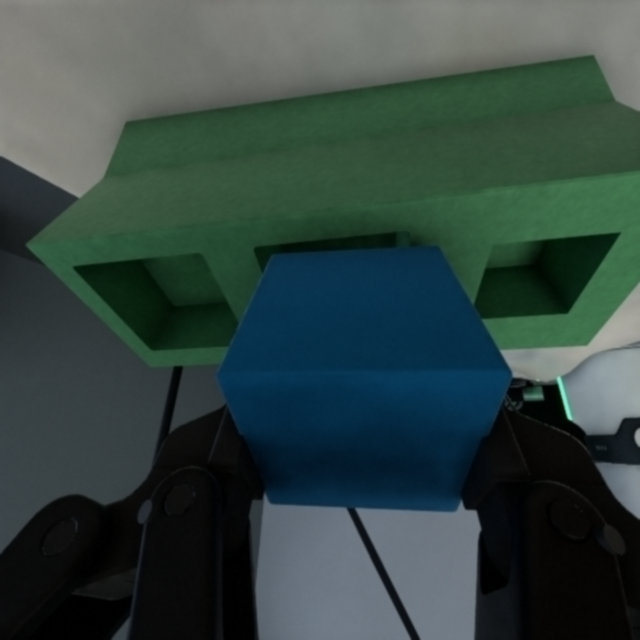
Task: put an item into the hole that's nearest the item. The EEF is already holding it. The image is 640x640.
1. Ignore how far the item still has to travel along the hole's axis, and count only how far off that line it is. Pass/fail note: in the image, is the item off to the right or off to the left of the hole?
Off to the right
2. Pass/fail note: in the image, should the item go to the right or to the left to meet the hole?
To the left
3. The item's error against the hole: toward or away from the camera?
Toward
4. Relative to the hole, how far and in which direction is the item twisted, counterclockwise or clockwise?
It's twisted 3° clockwise.
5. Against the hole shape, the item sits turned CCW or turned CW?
CW
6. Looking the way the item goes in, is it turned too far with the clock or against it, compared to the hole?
With it
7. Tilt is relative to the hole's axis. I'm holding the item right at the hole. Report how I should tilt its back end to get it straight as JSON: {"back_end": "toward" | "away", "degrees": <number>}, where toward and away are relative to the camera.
{"back_end": "away", "degrees": 12}
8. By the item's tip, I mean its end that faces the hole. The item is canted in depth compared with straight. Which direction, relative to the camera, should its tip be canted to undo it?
Toward the camera
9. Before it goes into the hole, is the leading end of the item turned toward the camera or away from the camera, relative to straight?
away
